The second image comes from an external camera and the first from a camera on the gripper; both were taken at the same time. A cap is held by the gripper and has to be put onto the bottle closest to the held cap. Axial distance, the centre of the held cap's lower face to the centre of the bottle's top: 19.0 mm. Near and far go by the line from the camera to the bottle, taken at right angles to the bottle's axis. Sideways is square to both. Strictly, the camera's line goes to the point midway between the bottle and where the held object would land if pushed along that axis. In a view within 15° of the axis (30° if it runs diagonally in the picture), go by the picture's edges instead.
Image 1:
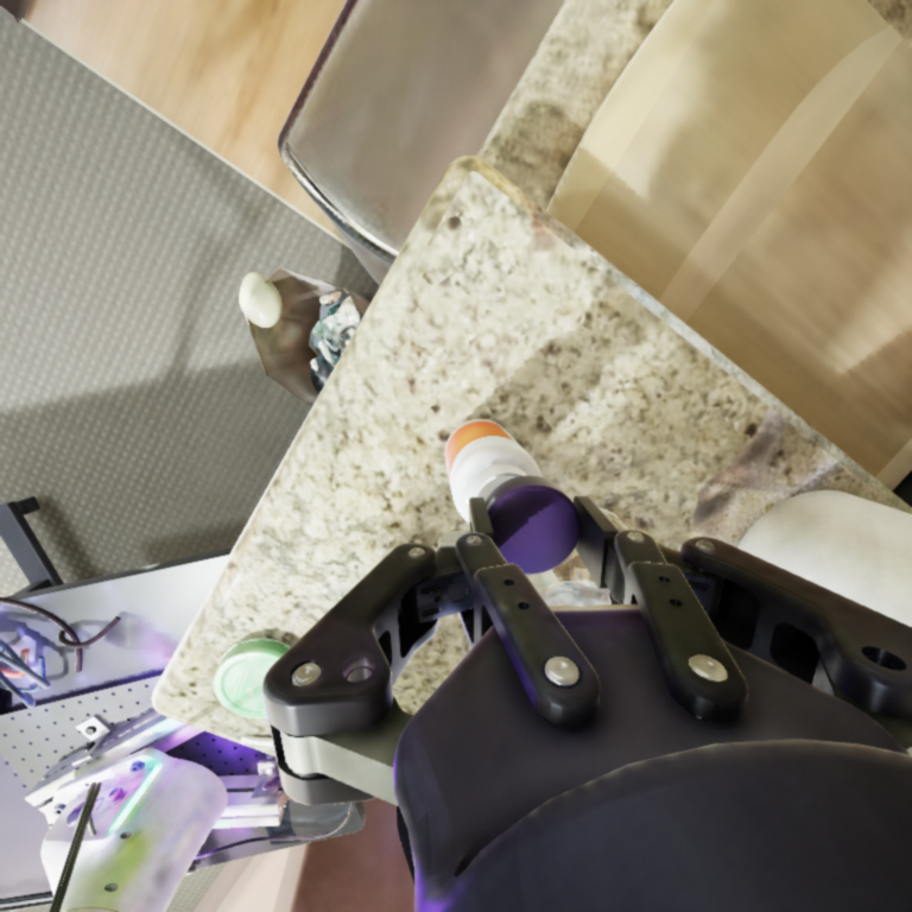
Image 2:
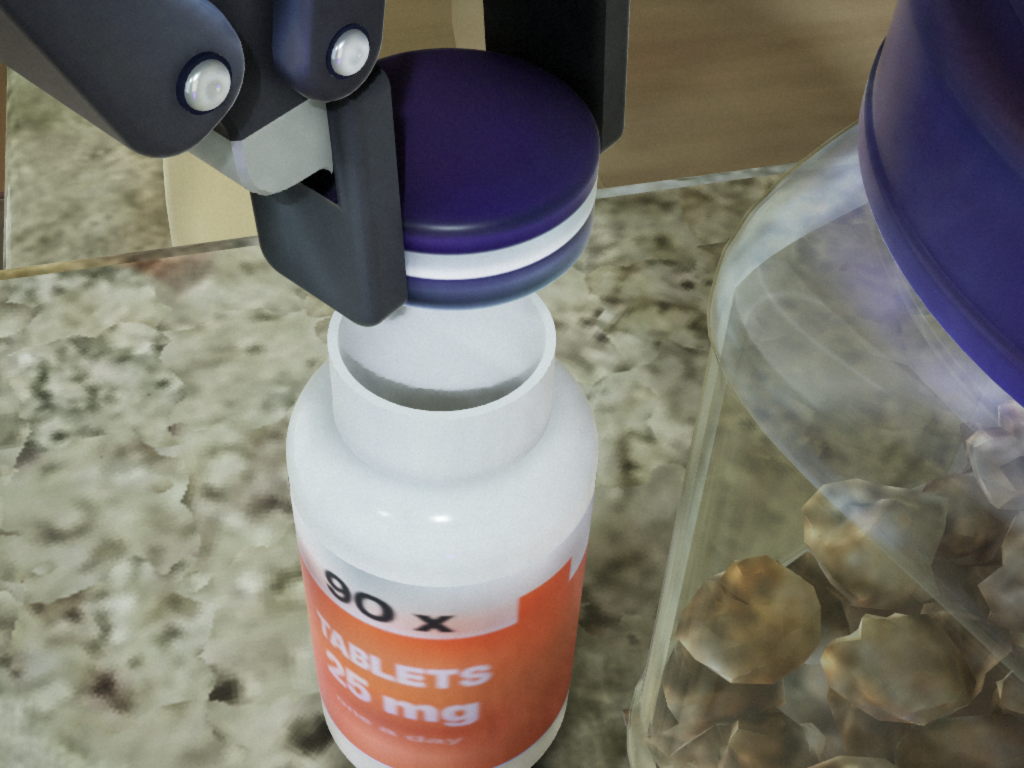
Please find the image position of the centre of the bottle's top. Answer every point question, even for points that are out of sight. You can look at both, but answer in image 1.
(506, 505)
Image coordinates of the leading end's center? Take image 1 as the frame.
(525, 517)
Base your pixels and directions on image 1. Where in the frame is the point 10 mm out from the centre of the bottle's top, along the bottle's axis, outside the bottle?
(510, 514)
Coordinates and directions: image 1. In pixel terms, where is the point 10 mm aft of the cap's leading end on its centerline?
(530, 527)
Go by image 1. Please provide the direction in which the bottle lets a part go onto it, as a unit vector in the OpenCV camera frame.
[-0.07, -0.27, 0.96]
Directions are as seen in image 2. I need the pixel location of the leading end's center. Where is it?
(451, 213)
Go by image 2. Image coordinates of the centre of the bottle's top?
(442, 333)
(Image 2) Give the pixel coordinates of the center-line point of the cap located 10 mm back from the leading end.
(450, 156)
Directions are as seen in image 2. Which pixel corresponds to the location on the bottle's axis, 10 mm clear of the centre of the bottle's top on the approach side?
(441, 284)
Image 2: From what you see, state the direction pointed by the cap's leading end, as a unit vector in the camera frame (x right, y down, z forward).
[-0.02, 0.67, 0.74]
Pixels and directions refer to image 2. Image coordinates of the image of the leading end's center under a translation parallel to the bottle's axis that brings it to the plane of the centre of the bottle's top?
(451, 311)
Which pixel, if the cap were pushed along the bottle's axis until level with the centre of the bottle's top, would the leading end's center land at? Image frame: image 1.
(515, 501)
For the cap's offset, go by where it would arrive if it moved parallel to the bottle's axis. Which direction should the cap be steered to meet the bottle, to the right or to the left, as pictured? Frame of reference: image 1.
It should be steered to the left.
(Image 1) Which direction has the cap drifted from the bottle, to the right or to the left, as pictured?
It has drifted to the right.
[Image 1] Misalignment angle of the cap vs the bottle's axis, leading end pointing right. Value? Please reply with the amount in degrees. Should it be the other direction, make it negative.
+1
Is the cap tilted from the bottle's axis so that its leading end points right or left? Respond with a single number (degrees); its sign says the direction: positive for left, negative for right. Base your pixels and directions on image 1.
-1
